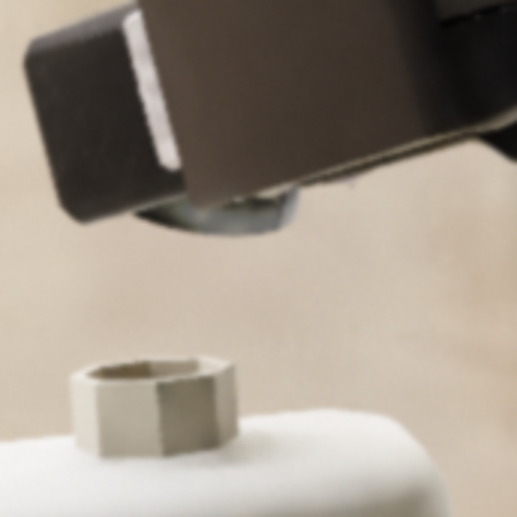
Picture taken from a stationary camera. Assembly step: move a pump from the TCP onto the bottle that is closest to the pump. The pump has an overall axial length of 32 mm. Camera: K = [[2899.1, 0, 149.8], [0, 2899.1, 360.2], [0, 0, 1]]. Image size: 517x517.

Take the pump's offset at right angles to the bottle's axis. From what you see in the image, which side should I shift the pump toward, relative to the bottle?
The left
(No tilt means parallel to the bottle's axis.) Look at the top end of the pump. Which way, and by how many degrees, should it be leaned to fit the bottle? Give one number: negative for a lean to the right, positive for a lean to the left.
+13°
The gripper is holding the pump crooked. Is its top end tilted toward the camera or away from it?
toward
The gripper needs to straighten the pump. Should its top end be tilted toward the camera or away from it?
away
